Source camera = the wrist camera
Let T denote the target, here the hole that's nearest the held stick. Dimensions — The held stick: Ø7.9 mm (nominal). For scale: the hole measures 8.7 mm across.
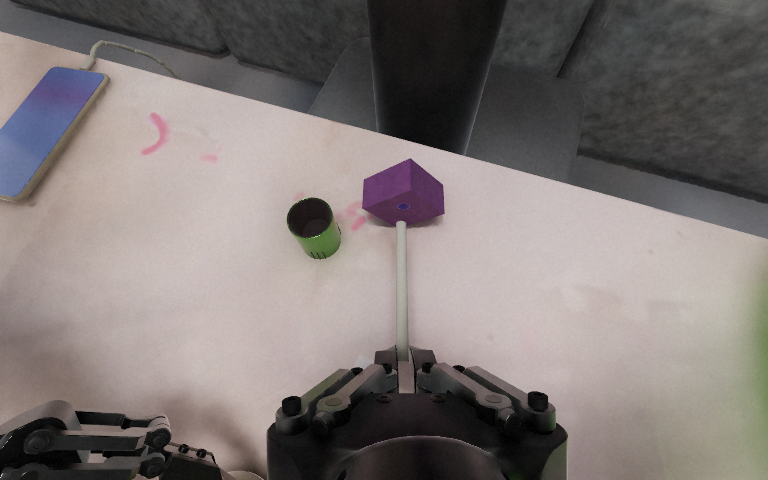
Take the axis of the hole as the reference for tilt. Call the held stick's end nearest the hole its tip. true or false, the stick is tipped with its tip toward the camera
false
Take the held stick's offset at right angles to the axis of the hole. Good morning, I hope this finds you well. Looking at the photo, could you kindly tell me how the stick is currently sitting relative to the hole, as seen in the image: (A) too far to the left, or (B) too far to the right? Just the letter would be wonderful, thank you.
A
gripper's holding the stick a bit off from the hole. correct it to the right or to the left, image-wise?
to the right
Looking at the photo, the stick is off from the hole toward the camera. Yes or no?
No
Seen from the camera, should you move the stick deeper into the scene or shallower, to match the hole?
Shallower
